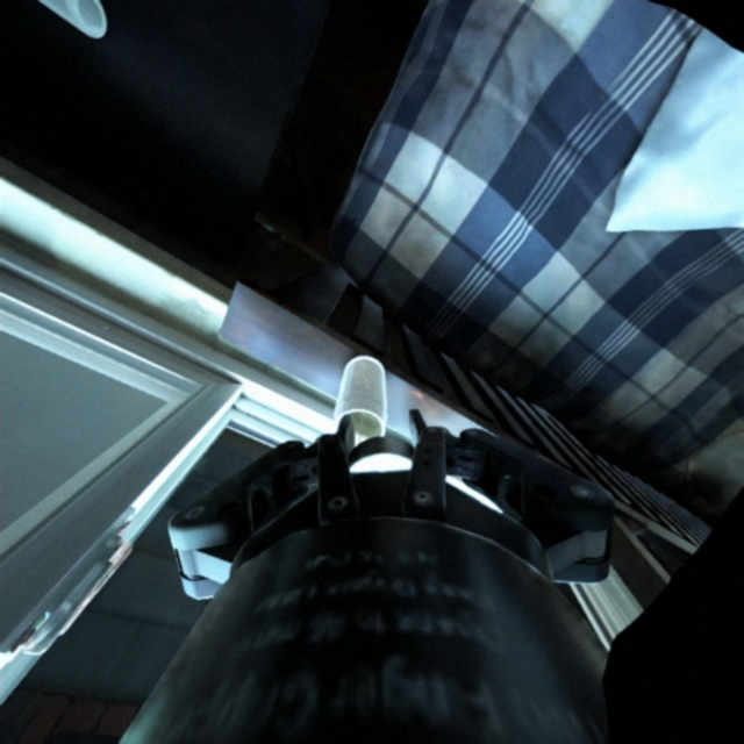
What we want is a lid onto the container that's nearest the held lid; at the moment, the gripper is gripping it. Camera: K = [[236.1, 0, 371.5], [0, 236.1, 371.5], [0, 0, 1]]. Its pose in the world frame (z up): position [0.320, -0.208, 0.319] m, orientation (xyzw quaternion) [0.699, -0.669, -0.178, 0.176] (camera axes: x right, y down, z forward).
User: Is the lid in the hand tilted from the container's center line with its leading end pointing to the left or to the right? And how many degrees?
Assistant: 0°

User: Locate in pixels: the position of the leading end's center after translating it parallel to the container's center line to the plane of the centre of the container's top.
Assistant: [382, 424]

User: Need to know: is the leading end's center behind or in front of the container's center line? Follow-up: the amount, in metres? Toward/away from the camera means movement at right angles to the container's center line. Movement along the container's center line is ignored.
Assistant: In front, 0.0052 m

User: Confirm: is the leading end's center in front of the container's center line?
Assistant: Yes

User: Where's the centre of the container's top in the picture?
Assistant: [359, 429]

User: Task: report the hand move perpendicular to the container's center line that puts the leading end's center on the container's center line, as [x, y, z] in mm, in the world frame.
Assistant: [-5.5, 16.6, 0.0]

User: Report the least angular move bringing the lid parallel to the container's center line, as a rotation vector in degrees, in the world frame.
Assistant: [0, -3, 0]

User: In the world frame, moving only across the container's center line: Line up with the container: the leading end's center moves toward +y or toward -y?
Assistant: +y

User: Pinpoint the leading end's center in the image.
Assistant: [383, 463]

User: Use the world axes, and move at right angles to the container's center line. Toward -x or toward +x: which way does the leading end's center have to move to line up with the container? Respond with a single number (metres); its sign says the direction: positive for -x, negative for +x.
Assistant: 0.0055

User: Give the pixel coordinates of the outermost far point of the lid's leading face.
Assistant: [382, 488]

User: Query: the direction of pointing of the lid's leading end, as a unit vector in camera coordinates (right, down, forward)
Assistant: [0.01, -0.44, 0.90]

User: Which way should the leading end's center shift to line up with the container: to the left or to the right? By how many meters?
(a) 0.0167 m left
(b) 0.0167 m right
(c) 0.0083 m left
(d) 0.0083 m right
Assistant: a
